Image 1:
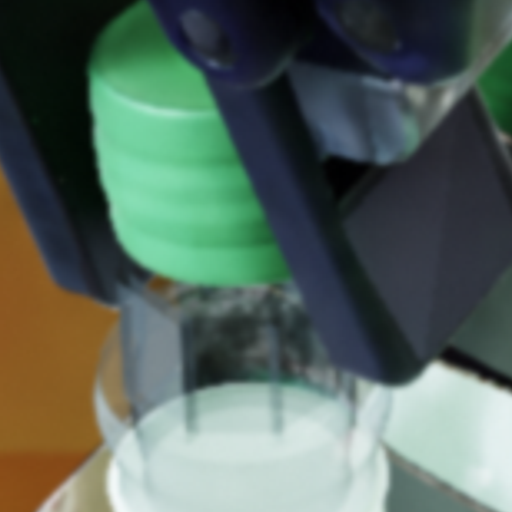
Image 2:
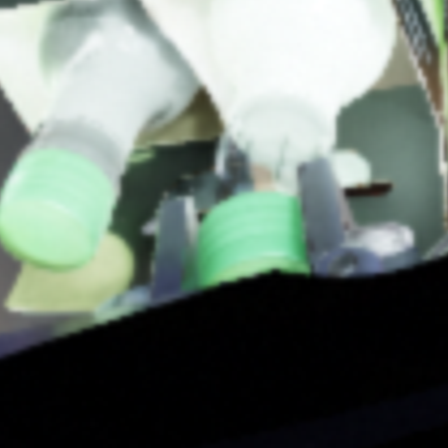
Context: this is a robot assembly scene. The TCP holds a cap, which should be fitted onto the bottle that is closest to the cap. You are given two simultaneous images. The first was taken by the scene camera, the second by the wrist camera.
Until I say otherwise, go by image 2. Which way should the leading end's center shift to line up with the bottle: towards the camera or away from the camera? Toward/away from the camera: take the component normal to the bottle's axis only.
Towards
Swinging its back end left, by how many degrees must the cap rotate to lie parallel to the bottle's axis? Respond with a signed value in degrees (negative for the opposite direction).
12
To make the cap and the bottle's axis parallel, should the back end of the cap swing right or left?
Left
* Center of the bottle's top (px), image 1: (235, 249)
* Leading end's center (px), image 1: (263, 213)
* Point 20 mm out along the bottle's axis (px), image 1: (226, 72)
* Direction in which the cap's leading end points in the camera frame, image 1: [0.17, 0.83, 0.53]
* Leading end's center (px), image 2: (260, 231)
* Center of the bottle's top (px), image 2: (264, 212)
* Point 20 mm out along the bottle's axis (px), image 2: (249, 285)
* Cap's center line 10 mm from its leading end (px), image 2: (263, 267)
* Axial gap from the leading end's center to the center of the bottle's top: 3.0 mm
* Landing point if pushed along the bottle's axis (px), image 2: (262, 221)
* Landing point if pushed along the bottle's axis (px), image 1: (264, 239)
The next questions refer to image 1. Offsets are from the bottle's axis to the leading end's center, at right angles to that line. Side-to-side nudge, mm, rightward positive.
-2.5 mm
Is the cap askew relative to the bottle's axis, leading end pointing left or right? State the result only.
Right
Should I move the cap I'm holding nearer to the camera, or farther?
I should move it nearer.
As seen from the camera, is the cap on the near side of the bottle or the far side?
far
